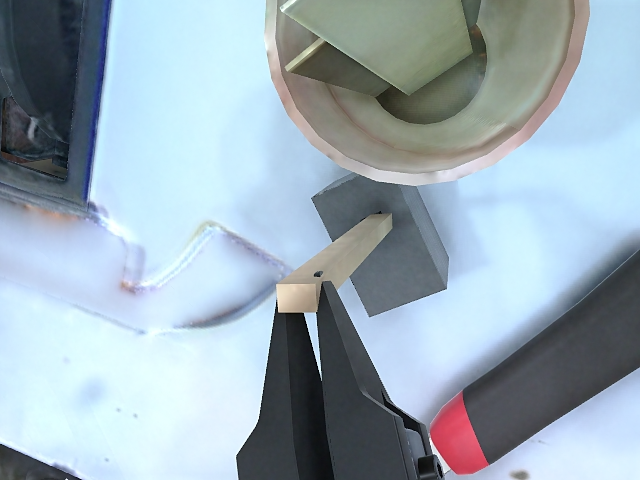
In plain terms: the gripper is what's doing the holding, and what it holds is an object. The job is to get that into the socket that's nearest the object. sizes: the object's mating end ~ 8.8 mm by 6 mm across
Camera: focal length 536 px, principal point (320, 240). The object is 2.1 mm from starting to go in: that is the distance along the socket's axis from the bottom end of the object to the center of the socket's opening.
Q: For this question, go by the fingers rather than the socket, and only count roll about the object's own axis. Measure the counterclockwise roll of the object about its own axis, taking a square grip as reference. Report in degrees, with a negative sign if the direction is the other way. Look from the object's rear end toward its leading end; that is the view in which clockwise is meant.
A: -18
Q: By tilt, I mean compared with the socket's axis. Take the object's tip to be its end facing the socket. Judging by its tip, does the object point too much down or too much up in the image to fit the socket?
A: down
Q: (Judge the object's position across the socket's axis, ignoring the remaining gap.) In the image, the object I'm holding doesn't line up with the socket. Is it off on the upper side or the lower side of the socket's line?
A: upper
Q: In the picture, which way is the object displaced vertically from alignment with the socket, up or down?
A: Up
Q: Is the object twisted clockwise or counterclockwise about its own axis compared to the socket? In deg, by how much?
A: 20° clockwise
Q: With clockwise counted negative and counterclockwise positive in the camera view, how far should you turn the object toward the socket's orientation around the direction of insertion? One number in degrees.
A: +20°
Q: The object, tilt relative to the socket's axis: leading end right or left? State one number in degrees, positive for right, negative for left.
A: 1
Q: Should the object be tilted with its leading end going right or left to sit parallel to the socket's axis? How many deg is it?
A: 1° left
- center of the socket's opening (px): (373, 223)
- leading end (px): (381, 221)
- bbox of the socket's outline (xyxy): [359, 210, 388, 235]
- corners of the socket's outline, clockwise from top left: (359, 220), (380, 210), (388, 226), (366, 235)
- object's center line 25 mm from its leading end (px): (370, 231)
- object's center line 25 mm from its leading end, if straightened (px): (372, 236)
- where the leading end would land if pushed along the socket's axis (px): (382, 219)
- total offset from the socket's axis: 4.0 mm
